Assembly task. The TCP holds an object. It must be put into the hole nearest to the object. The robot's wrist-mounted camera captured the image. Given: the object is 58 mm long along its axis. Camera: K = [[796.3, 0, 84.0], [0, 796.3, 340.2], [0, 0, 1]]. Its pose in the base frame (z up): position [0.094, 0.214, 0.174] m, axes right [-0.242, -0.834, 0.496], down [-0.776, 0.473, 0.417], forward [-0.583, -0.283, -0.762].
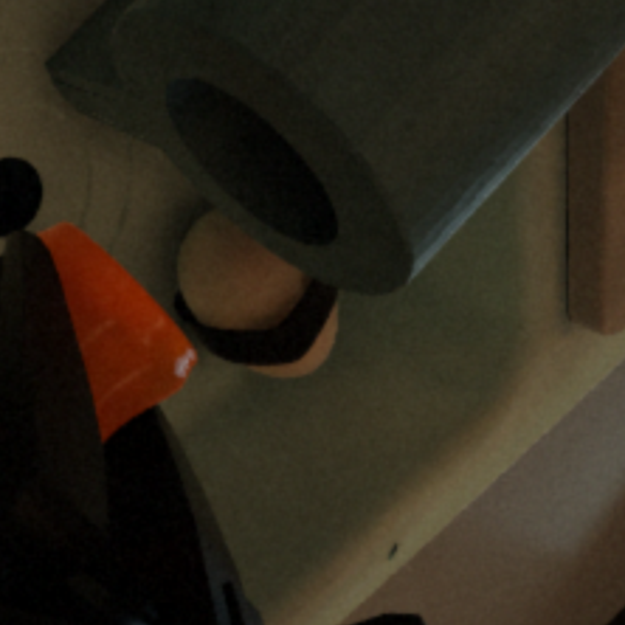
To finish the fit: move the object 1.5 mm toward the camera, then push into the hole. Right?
No. Swing the object's back end 2.2° right and 2.6° toward the camera, pivoting on its leading end. Then make that move, and guide it straight in.

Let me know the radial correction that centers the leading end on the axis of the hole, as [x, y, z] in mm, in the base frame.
[0.8, 0.3, 1.2]

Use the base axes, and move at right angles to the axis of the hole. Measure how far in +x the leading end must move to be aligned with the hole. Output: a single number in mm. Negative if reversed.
0.8

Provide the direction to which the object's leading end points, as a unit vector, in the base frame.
[0.37, -0.93, 0.06]

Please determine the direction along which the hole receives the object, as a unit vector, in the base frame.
[0.37, -0.93, 0.00]
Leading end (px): [134, 286]
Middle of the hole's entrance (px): [248, 166]
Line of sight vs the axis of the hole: 70.6°
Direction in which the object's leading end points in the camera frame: [0.71, -0.70, 0.00]
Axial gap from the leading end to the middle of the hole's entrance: 25.2 mm
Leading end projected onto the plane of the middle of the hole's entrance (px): [245, 168]
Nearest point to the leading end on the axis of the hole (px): [136, 285]
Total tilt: 3.4°
